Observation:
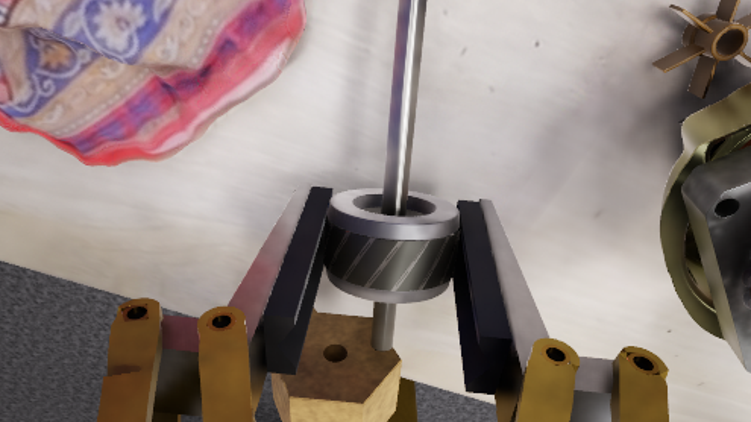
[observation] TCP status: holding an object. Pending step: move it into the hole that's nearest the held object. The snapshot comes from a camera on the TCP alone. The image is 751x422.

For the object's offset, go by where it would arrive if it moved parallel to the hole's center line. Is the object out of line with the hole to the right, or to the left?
right
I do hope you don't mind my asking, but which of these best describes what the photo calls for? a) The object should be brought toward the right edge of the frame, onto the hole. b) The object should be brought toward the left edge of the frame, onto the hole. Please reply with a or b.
b
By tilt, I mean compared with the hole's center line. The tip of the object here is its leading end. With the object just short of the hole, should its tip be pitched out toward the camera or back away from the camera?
Back away from the camera
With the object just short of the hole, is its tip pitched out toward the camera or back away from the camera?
Out toward the camera
